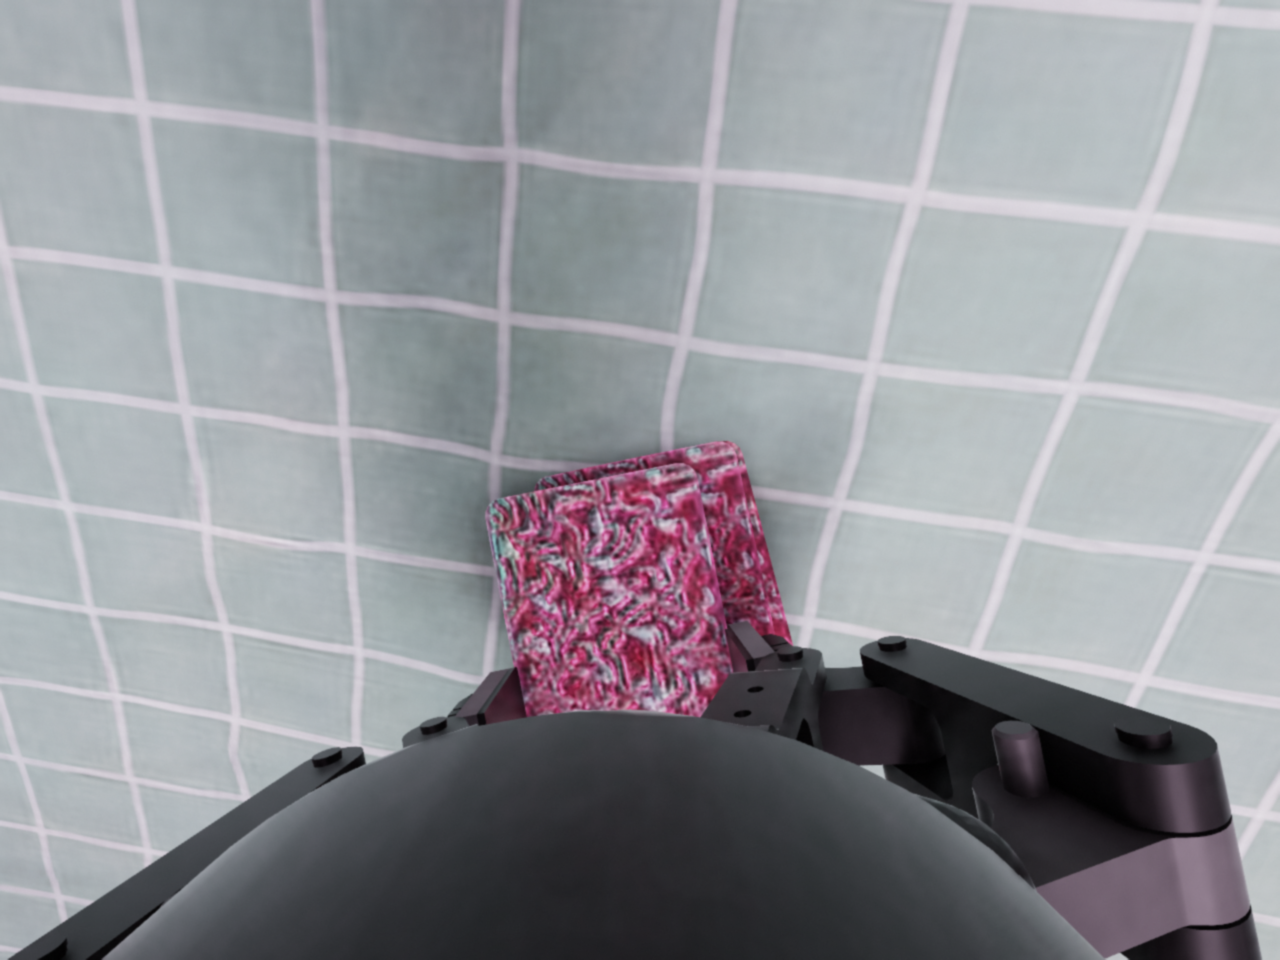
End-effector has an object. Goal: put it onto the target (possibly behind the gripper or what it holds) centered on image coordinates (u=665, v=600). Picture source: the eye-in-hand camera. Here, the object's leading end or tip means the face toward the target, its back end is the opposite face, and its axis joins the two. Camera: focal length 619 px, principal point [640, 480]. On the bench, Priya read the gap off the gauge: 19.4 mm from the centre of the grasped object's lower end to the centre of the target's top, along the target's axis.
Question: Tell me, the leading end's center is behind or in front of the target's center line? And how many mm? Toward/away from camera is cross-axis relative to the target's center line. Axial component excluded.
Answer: 0.4 mm in front

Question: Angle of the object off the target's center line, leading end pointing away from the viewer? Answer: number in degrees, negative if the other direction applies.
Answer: 18
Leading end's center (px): [658, 637]
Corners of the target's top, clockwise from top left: [529, 479], [734, 437], [791, 711], [609, 732]
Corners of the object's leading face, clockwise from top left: [560, 486], [693, 459], [759, 792], [623, 810]
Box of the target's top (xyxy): [529, 437, 791, 732]
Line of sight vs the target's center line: 31°
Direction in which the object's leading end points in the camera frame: [0.13, -0.01, 0.99]
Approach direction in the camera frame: [0.13, -0.33, 0.94]
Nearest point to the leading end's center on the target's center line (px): [658, 638]
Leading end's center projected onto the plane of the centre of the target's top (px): [665, 598]
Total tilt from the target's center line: 18°
